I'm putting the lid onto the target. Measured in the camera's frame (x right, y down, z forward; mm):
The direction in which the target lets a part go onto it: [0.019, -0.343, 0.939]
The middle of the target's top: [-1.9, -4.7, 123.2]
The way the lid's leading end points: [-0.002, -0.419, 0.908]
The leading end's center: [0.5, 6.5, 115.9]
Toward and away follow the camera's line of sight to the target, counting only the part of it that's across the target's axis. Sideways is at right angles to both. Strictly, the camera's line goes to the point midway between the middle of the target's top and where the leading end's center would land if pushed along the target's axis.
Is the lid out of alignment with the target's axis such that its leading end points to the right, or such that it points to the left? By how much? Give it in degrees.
2 deg left
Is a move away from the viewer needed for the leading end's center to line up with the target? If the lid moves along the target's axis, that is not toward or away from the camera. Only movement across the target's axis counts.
no
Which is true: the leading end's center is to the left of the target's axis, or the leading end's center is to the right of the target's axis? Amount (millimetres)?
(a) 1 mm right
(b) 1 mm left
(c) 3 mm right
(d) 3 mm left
c
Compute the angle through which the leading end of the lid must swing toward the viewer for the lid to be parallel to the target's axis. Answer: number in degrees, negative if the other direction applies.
-5
